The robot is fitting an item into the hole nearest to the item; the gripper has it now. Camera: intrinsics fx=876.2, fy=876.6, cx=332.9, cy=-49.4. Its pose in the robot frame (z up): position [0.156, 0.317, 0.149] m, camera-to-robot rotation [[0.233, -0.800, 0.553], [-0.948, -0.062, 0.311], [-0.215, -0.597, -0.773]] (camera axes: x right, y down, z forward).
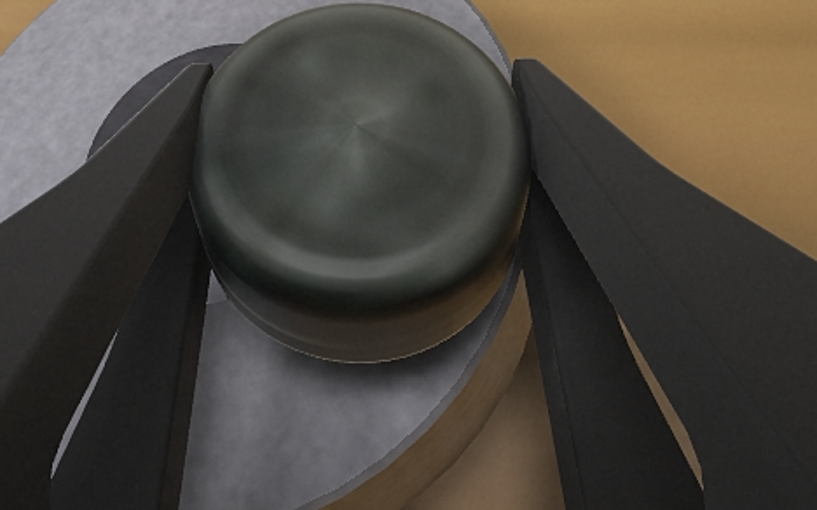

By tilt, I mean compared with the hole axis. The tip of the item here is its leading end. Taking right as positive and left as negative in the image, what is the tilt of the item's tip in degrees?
-10°
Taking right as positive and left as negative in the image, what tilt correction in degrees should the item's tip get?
10°
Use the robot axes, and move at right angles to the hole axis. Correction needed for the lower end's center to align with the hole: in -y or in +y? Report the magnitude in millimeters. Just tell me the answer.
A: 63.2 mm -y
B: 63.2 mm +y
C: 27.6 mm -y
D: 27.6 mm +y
D
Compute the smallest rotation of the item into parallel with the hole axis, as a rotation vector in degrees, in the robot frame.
[-8, -7, 0]
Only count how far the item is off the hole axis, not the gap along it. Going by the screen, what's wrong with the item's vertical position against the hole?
It's low
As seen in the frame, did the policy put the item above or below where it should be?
Below
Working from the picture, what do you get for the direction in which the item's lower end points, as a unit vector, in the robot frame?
[-0.13, 0.15, -0.98]
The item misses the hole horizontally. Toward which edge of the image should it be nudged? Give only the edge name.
left
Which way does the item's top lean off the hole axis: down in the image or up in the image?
Up
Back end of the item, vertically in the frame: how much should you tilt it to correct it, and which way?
5°, down
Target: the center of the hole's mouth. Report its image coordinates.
(210, 162)
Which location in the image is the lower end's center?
(359, 197)
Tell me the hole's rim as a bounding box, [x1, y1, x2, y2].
[80, 43, 343, 305]
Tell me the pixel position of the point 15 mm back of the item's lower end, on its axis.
(356, 138)
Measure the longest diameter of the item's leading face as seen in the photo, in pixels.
319 px
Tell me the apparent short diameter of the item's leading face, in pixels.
296 px
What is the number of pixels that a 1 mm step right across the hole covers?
6.2
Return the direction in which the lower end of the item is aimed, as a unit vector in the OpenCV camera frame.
[0.04, 0.68, 0.73]
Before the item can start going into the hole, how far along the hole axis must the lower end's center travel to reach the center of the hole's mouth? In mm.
10.8 mm
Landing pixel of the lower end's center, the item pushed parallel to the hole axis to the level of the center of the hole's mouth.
(373, 226)
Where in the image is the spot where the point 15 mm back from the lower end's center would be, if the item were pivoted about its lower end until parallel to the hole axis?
(335, 150)
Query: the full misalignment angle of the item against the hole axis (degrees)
11°
